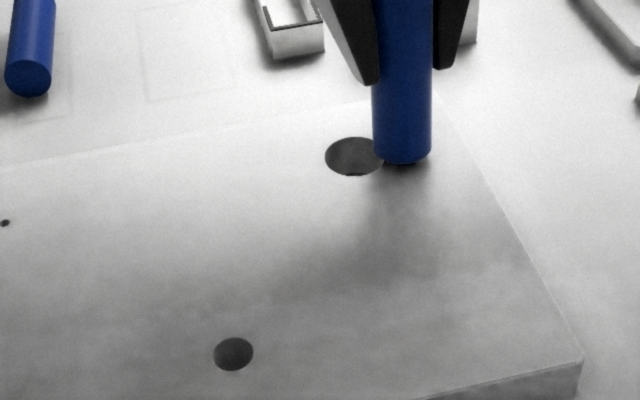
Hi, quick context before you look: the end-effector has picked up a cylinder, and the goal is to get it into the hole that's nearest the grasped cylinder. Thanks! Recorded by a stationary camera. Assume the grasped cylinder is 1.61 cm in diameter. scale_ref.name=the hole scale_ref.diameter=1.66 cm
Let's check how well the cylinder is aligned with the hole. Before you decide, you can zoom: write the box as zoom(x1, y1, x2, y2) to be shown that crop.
zoom(320, 0, 570, 250)
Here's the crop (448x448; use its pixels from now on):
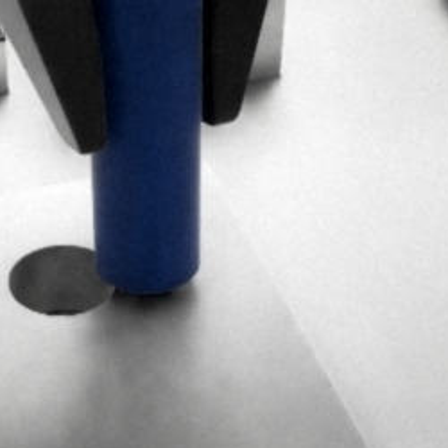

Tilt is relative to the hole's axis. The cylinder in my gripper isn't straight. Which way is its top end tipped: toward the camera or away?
Away from the camera.

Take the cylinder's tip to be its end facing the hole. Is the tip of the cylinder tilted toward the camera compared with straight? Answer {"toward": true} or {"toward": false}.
{"toward": true}

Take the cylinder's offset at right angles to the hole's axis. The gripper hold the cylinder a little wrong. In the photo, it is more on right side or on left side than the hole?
Right side
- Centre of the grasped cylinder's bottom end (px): (147, 264)
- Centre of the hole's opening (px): (62, 279)
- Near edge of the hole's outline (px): (61, 315)
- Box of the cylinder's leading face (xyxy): [95, 234, 200, 295]
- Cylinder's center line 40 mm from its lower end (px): (143, 28)
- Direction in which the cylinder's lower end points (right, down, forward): [0.08, 0.78, 0.63]
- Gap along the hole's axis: 2.9 mm
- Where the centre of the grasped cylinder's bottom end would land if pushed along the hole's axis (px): (147, 278)
